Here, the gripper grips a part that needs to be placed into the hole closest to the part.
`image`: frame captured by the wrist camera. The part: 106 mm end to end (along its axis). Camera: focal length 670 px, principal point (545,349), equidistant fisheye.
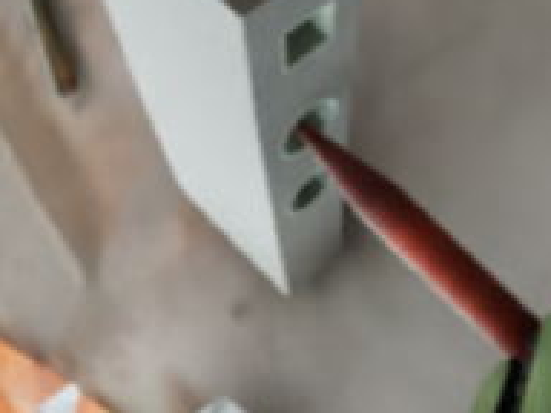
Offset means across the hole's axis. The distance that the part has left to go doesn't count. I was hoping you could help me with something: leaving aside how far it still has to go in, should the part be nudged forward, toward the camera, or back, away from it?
back
